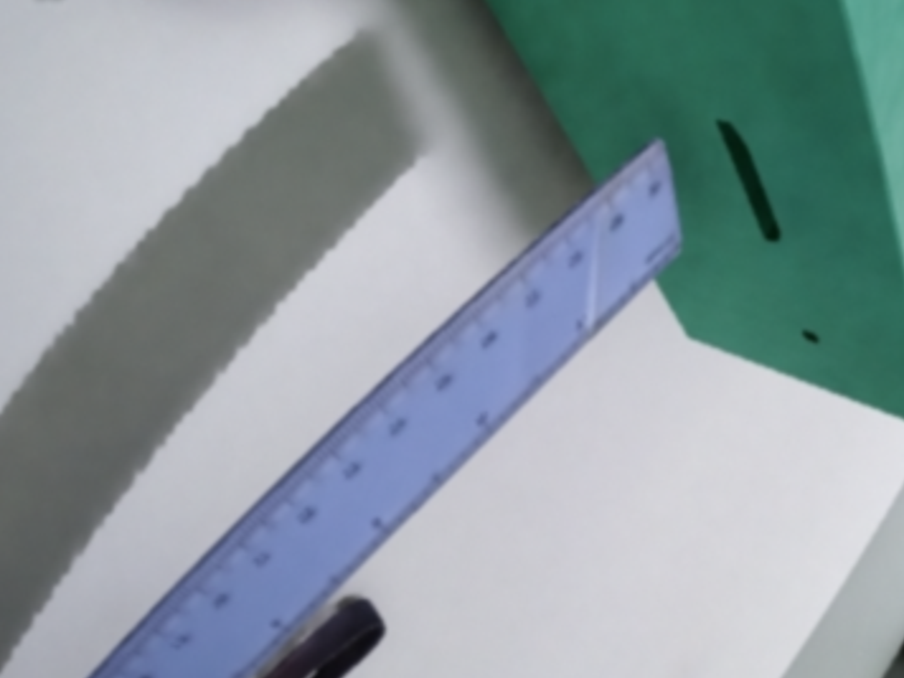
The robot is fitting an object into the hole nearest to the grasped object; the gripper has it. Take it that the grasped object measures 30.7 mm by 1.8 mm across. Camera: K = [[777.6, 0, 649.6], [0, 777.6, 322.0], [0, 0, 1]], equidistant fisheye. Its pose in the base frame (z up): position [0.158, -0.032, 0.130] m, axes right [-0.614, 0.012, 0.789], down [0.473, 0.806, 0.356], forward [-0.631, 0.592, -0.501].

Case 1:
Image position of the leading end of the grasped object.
(674, 194)

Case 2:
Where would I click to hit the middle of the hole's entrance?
(752, 186)

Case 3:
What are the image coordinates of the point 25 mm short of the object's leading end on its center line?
(582, 278)

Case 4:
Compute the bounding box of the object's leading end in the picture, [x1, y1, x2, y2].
[660, 133, 685, 245]

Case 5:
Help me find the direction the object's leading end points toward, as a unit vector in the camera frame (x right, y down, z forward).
[0.66, -0.66, 0.36]

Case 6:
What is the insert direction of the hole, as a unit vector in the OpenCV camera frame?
[0.55, -0.77, 0.33]

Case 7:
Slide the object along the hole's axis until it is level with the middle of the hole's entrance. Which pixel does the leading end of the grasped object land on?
(708, 150)

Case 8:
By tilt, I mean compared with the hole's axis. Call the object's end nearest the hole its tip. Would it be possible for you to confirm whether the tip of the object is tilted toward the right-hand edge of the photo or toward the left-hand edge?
It is tilted toward the right-hand edge.

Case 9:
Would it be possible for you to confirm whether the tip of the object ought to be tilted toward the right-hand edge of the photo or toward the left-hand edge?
It ought to be tilted toward the left-hand edge.

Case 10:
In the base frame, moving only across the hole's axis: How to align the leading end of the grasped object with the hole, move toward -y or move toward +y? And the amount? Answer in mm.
6 mm +y

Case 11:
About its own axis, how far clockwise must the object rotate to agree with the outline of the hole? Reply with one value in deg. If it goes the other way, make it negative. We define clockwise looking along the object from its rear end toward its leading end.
-11

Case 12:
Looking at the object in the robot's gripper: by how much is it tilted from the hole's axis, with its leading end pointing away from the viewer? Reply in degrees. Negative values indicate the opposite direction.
2

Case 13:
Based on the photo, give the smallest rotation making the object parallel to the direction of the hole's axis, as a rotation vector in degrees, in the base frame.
[3, -6, 6]

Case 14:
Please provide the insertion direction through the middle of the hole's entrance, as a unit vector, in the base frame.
[-0.91, -0.42, 0.00]

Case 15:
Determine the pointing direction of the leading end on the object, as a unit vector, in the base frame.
[-0.94, -0.32, 0.11]

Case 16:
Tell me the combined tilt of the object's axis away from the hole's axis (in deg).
9
